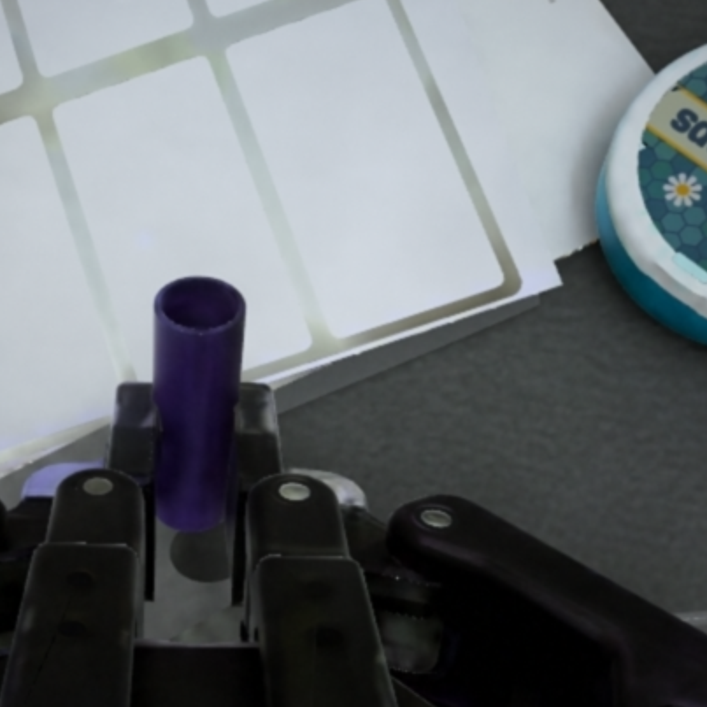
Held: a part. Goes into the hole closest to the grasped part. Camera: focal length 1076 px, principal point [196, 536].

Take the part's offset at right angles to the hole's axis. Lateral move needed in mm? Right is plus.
2.3 mm
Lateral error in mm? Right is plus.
-2.3 mm
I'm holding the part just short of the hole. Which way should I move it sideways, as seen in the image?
Right.
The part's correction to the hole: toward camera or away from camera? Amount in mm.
Away from camera, 3.6 mm.
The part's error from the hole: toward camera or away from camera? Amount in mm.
Toward camera, 3.6 mm.
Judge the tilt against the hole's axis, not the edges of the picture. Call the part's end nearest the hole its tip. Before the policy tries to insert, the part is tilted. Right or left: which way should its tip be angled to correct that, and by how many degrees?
Right, 10 degrees
